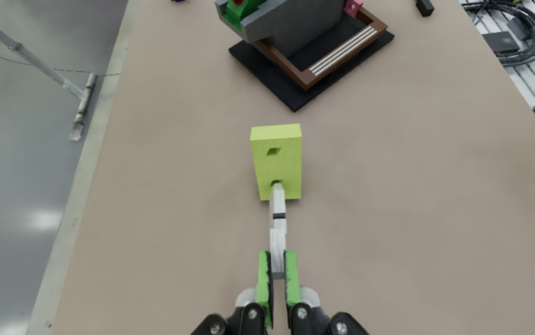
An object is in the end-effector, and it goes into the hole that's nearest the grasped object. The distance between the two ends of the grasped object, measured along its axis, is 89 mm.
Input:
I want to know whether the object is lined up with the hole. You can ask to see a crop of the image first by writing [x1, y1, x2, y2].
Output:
[210, 140, 310, 240]
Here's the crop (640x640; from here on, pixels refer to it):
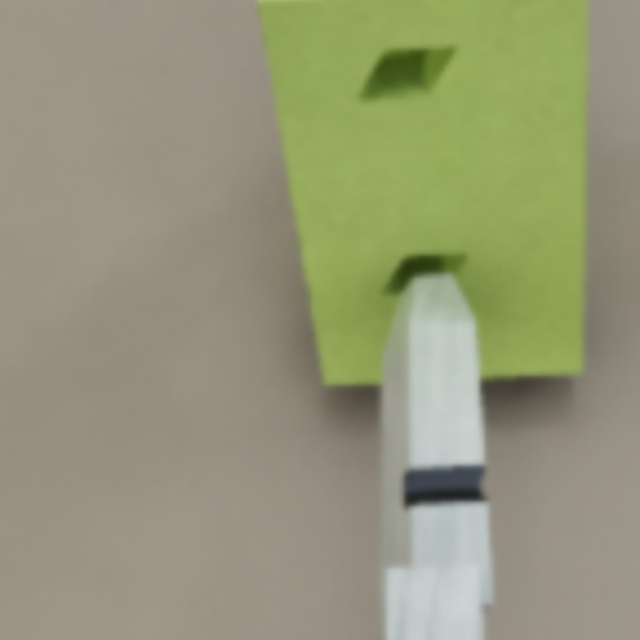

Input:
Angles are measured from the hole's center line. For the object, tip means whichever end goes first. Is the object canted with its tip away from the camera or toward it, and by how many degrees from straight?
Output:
Tip toward the camera, 3°

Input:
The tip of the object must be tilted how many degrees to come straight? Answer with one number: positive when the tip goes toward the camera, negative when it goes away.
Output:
-3°

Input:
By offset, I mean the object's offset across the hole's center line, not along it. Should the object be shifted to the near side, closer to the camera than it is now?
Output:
No

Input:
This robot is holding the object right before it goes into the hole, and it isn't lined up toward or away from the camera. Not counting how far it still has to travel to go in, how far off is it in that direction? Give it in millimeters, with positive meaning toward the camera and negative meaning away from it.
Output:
+3.4 mm

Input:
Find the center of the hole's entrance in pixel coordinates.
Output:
(424, 274)

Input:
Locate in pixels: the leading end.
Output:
(426, 283)

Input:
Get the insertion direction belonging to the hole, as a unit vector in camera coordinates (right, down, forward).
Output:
[0.02, -0.64, 0.77]

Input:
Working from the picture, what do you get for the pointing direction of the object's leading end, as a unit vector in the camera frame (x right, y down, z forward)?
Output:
[0.01, -0.68, 0.74]

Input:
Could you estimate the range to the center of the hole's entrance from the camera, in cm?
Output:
21.7 cm

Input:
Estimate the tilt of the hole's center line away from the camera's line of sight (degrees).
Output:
44°

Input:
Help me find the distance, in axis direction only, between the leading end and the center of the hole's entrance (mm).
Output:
5.7 mm

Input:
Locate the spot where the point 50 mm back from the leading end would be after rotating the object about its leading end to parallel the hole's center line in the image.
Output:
(431, 548)

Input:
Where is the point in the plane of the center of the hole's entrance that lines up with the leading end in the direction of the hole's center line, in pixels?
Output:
(426, 259)
